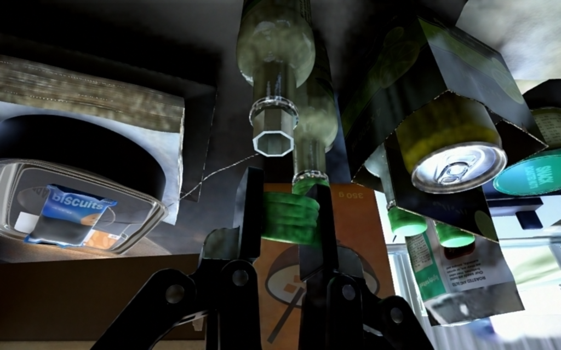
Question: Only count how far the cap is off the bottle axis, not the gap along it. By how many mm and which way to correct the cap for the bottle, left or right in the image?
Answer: 7 mm left
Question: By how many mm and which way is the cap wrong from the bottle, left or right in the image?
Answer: 7 mm right
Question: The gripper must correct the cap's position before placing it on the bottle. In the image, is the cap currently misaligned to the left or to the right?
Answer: To the right
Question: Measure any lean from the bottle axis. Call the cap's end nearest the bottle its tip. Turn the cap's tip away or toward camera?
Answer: away
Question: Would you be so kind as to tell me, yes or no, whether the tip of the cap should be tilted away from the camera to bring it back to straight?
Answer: Yes
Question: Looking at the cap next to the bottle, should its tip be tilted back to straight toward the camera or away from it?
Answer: Its tip should be tilted back away from the camera.
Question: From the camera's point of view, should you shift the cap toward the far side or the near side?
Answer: The far side
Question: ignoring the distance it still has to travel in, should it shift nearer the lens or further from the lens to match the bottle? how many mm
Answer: further from the lens, 5 mm
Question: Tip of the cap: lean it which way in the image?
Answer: Left
